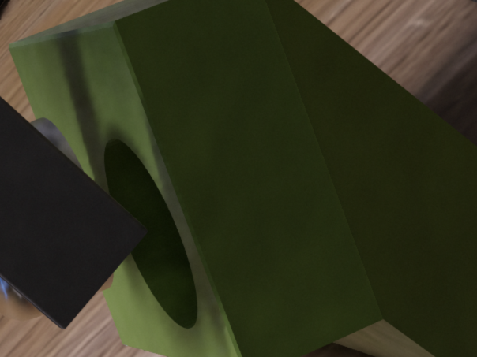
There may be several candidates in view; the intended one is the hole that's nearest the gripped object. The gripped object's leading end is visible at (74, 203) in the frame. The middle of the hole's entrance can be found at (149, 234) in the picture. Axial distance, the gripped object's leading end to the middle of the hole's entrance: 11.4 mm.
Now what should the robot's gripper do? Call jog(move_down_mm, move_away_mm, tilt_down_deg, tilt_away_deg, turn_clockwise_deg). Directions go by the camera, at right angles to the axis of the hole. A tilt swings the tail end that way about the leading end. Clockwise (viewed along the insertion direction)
jog(10.6, 1.9, 1, 0, 0)
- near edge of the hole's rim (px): (175, 224)
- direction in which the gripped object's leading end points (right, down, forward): [0.87, -0.35, 0.33]
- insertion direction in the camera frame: [0.87, -0.36, 0.33]
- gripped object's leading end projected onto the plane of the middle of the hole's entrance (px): (130, 180)
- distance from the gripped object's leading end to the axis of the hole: 10.8 mm
